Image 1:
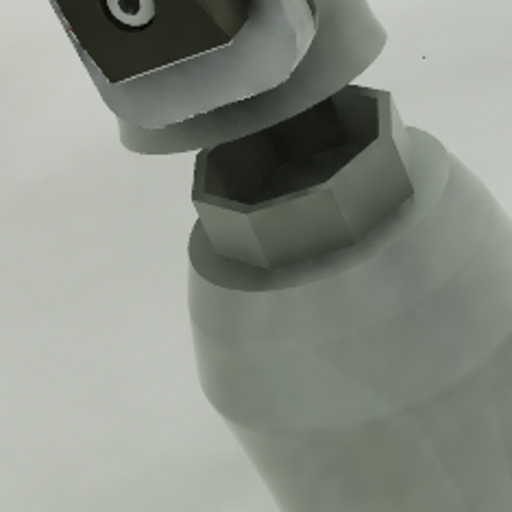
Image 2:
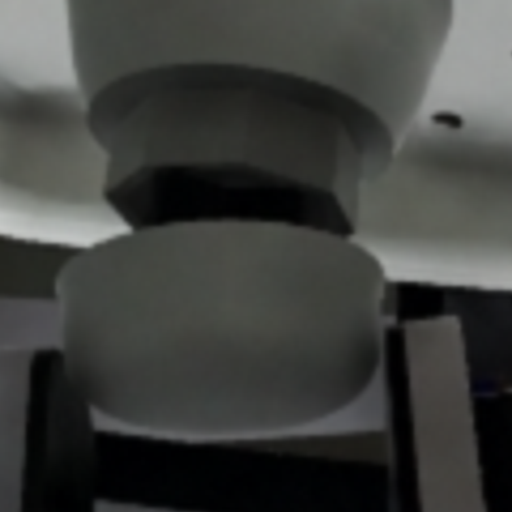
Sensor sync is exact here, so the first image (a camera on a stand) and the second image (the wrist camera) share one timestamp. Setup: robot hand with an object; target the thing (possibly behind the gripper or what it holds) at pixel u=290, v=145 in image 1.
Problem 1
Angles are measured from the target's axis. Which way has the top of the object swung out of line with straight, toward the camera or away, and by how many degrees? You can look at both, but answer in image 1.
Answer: Away from the camera, 9°

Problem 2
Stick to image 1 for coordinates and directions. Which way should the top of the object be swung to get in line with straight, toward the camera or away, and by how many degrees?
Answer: Toward the camera, 9°
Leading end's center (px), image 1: (250, 84)
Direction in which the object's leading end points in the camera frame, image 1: [0.40, 0.83, 0.38]
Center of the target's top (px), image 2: (229, 215)
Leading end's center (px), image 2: (220, 290)
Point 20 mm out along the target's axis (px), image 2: (202, 420)
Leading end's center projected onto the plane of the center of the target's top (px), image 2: (231, 208)
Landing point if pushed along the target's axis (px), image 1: (277, 146)
